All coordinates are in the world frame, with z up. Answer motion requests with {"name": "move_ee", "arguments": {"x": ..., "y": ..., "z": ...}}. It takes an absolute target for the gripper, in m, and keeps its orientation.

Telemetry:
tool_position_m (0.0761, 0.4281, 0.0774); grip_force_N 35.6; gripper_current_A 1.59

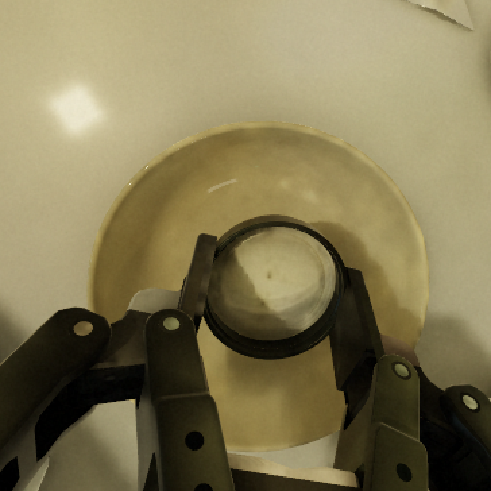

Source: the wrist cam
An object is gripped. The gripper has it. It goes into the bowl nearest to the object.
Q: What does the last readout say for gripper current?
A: 1.59 A
